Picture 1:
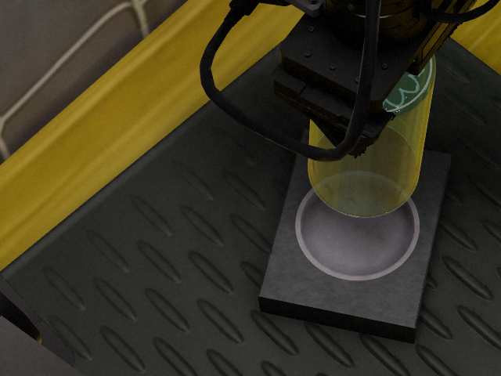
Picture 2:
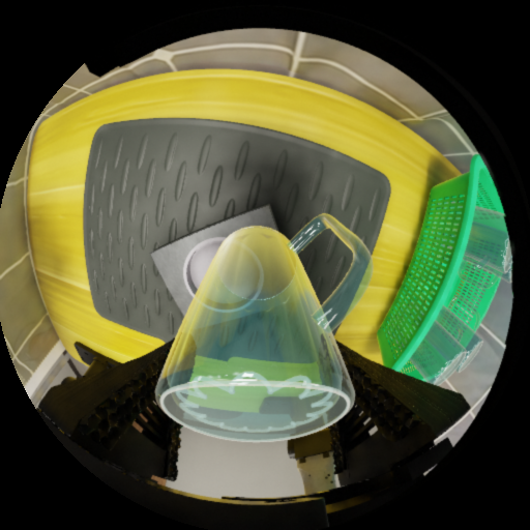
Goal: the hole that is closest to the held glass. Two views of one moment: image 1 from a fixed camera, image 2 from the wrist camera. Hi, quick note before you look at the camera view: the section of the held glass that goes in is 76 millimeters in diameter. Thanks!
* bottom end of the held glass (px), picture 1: x=363, y=167
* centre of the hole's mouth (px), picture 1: x=357, y=224
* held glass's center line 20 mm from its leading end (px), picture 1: x=364, y=154
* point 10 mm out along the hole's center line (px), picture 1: x=357, y=217
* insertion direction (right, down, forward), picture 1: [0.08, 0.49, 0.87]
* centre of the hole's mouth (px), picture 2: x=222, y=278
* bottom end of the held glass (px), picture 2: x=256, y=266
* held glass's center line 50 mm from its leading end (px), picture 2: x=256, y=297
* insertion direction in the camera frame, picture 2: [-0.05, -0.35, 0.94]
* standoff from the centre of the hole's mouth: 10.4 mm
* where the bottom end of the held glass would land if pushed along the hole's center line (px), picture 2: x=256, y=262
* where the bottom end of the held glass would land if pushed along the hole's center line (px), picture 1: x=363, y=175
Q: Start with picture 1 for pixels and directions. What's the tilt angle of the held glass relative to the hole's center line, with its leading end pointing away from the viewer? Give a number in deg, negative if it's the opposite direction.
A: 3
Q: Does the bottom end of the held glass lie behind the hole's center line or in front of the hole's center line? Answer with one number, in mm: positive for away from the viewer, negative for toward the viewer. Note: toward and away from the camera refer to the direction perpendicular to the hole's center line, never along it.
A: 38.1
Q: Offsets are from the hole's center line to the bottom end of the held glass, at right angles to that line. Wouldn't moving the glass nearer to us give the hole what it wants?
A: Yes
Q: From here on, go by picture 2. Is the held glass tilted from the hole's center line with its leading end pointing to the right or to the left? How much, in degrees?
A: 0°
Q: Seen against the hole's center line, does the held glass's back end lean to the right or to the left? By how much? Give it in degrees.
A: 0°
